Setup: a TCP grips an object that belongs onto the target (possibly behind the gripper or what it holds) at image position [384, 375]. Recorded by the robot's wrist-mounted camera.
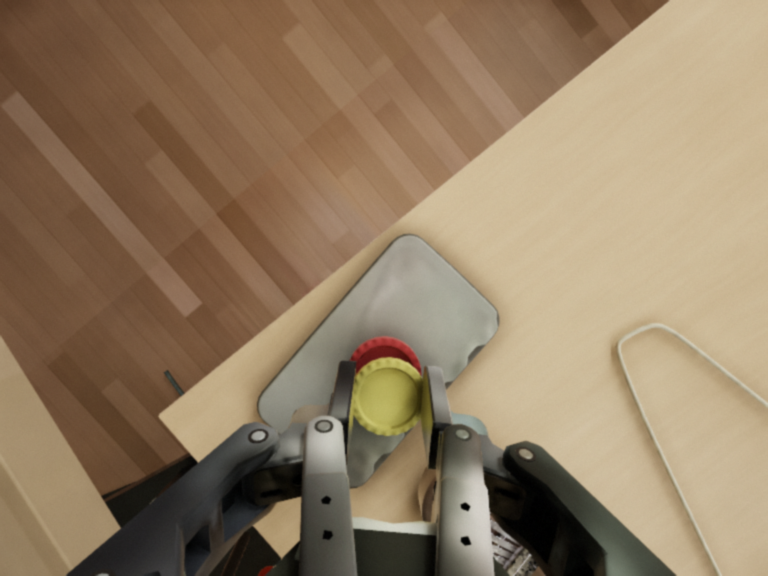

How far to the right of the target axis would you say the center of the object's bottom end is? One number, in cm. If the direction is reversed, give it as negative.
0.1
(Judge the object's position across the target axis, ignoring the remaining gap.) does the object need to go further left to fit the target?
yes
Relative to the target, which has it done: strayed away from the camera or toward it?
away
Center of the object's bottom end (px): (388, 394)
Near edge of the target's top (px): (380, 338)
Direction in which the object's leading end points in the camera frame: [-0.02, -0.07, 1.00]
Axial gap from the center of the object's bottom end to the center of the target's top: 0.0 cm
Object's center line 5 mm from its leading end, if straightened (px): (388, 397)
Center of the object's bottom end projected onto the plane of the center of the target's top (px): (388, 393)
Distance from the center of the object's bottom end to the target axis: 0.8 cm
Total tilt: 1 degree
